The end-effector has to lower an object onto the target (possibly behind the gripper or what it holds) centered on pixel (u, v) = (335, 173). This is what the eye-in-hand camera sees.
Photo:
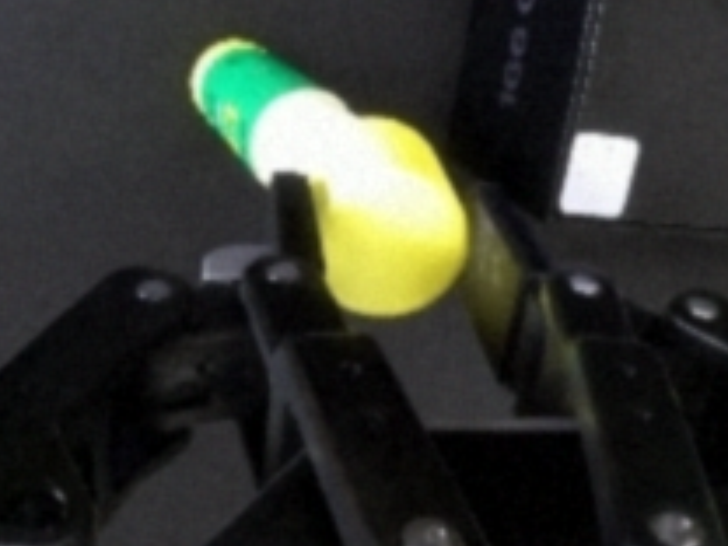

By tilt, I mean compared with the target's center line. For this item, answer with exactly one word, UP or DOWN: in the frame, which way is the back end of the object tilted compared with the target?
DOWN
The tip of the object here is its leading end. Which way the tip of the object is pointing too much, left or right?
It points too much to the right.
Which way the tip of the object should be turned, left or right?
It should be turned to the left.
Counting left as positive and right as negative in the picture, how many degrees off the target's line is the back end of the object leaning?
12.0°
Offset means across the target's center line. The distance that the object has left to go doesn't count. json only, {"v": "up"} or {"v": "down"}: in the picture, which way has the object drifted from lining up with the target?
{"v": "up"}
